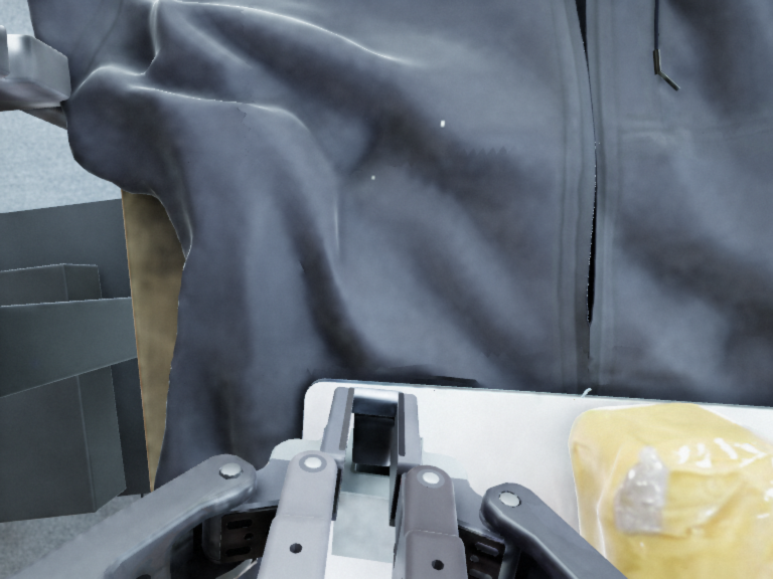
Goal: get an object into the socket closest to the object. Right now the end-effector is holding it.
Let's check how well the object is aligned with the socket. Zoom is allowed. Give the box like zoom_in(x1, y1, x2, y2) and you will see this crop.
zoom_in(310, 360, 450, 500)
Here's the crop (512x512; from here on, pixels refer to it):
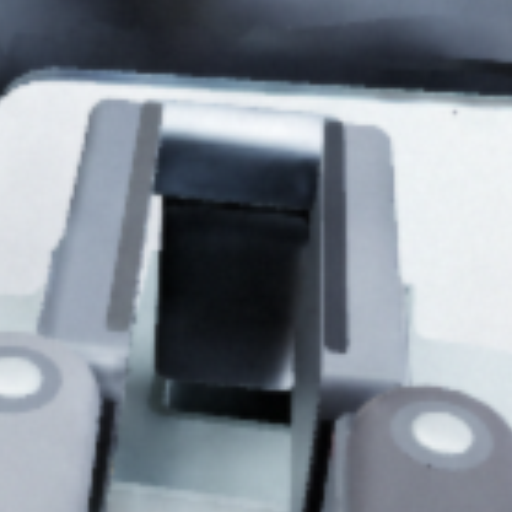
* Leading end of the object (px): (224, 362)
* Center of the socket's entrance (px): (246, 381)
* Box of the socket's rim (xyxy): [159, 336, 328, 430]
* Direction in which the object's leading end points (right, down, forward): [-0.08, 0.94, 0.34]
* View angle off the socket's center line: 49.9 degrees
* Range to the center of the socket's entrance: 19.1 cm
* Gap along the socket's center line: 2 mm
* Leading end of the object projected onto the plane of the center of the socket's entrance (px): (223, 380)

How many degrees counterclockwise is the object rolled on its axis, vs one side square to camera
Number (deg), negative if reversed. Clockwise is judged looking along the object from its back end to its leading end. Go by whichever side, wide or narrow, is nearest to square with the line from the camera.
-0.1

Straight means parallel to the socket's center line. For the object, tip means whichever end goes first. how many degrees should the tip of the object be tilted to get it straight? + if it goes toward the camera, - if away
-2.1°

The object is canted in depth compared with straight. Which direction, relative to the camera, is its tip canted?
Toward the camera

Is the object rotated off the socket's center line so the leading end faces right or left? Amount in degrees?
Right, 0.5 degrees

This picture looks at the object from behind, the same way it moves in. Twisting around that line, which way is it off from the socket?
Counterclockwise.

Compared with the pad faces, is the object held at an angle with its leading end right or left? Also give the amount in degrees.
Right, 2.8 degrees
